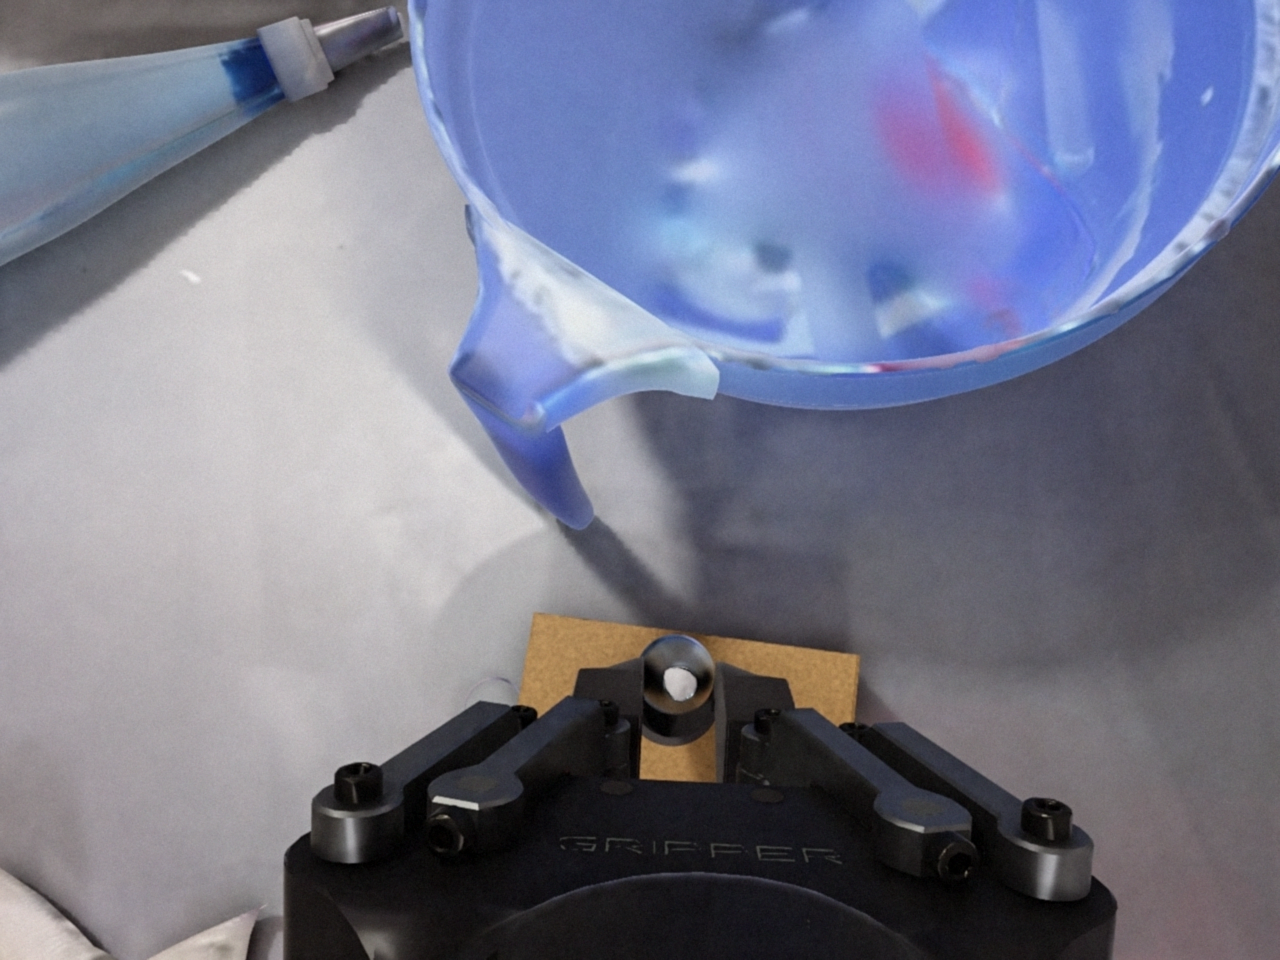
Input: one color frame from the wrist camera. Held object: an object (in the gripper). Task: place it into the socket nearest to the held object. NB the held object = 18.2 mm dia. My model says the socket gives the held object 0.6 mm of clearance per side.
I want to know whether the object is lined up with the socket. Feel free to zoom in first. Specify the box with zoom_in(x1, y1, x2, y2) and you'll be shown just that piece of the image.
zoom_in(570, 600, 770, 800)
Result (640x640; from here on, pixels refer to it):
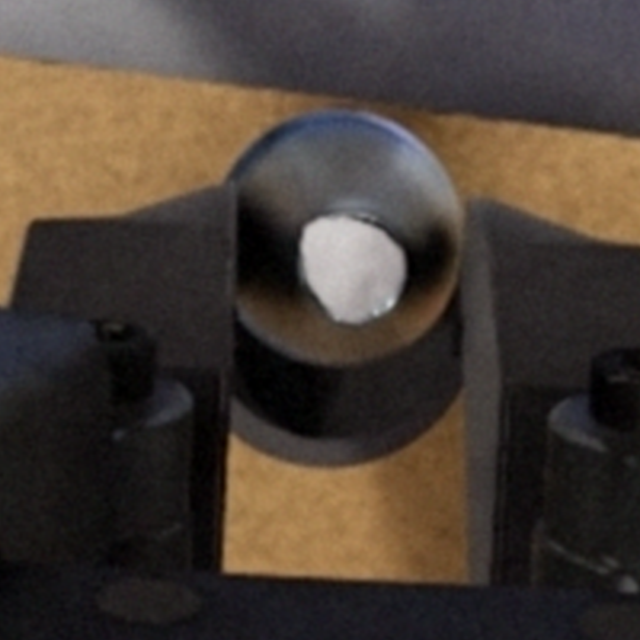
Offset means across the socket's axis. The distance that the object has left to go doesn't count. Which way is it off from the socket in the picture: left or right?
Right
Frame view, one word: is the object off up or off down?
up
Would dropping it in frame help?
Yes
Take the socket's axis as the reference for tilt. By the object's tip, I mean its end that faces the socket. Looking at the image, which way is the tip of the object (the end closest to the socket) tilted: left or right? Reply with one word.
left
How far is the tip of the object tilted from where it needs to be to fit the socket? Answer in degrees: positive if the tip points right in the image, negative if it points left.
-7°
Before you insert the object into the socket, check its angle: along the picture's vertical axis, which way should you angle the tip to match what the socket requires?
Down
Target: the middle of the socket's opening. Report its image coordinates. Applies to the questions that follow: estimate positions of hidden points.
[326, 308]
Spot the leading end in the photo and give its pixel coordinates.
[336, 237]
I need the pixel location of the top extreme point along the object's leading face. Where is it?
[336, 109]
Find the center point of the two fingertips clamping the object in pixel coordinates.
[339, 228]
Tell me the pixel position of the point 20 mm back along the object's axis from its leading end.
[347, 256]
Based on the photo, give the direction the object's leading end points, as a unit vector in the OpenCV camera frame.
[0.00, 0.13, 0.99]
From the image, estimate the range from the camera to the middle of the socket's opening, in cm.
25.5 cm
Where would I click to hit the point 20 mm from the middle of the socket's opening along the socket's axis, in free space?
[302, 289]
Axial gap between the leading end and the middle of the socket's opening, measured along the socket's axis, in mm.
Can't tell exactly from nearly end-on: about 9 to 36 mm. A look from the side would settle it.
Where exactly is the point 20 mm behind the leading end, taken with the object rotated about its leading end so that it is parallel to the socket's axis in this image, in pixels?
[311, 209]
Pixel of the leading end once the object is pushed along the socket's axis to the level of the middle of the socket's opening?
[355, 257]
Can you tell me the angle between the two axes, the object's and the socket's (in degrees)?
11
